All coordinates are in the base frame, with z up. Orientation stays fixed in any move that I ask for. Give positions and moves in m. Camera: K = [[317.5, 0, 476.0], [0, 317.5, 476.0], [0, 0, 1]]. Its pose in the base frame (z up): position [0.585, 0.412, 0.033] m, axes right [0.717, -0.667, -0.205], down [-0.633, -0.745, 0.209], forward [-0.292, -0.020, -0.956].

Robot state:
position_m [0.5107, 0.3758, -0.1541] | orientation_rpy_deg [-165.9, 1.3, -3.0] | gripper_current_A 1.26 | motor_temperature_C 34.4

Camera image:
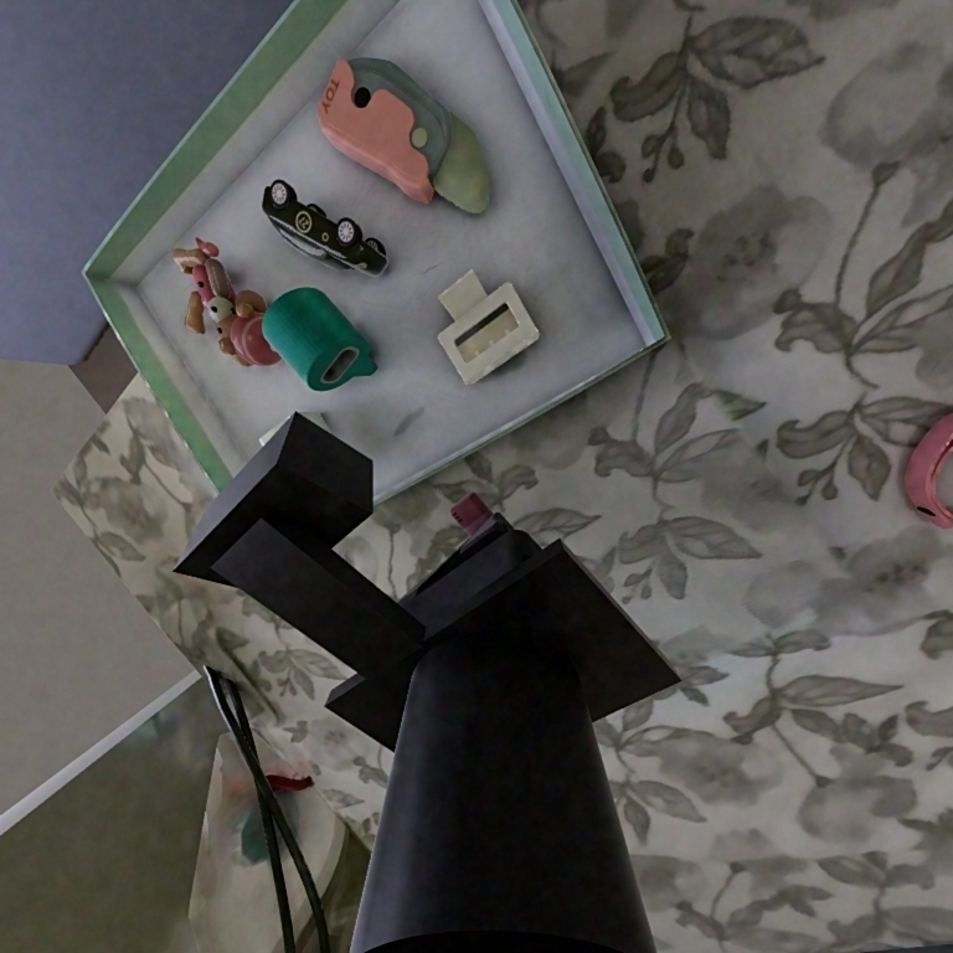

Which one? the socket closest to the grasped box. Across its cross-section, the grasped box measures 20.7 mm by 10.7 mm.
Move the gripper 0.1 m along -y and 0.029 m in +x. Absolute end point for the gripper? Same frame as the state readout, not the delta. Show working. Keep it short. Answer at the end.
Now at [0.5107, 0.3758, -0.1541]
Move by [0.0290, -0.1000, 0.0000]
x: 0.5107 + 0.0290 = 0.5397
y: 0.3758 - 0.1000 = 0.2758
z: -0.1541 + 0.0000 = -0.1541
=> [0.5397, 0.2758, -0.1541]
